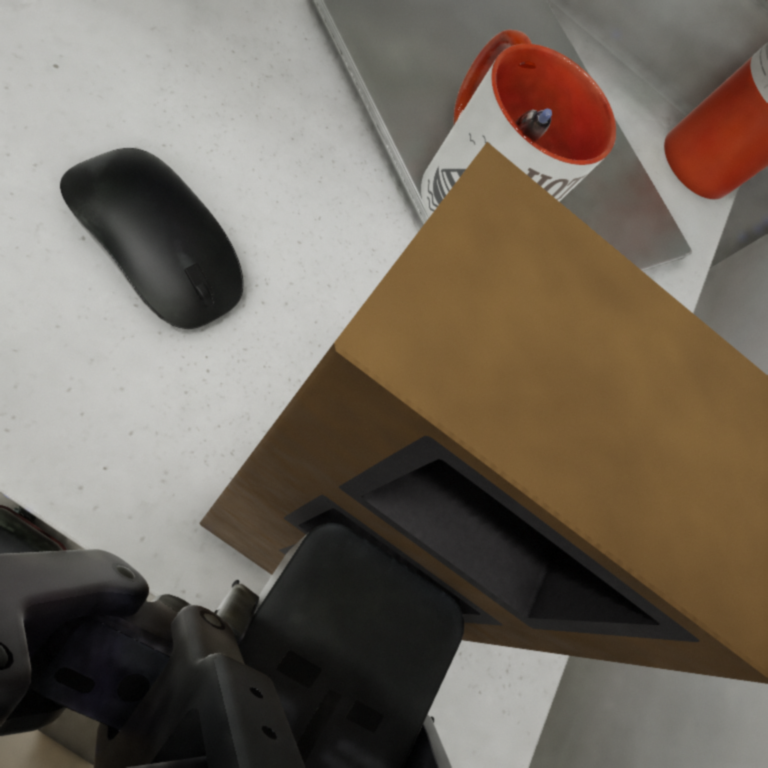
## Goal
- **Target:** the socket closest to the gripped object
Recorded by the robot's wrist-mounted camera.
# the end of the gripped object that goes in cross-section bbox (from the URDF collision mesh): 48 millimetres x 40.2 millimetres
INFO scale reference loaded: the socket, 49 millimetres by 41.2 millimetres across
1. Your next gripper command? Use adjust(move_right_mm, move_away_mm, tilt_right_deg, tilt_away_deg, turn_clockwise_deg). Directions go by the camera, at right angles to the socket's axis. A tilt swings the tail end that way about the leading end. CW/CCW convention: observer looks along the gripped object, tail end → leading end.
adjust(0.0, 0.4, 0, 0, 5)
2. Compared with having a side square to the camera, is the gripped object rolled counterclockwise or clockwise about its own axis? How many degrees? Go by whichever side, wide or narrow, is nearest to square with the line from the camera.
clockwise, 11 degrees
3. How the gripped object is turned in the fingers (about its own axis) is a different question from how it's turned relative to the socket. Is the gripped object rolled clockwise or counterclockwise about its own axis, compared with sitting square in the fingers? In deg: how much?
counterclockwise, 1 degree
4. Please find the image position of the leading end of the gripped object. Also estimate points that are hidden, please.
[380, 568]
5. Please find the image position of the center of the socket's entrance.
[381, 565]
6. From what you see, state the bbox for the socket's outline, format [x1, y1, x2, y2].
[296, 507, 483, 615]
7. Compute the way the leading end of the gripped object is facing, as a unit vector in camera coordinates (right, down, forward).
[0.50, -0.73, 0.47]
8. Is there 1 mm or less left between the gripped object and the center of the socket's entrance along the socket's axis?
yes
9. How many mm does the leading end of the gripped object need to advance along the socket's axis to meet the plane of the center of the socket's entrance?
1 mm
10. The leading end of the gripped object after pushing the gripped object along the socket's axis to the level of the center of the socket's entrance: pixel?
[381, 565]
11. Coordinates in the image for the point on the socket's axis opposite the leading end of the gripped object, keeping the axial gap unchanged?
[380, 568]
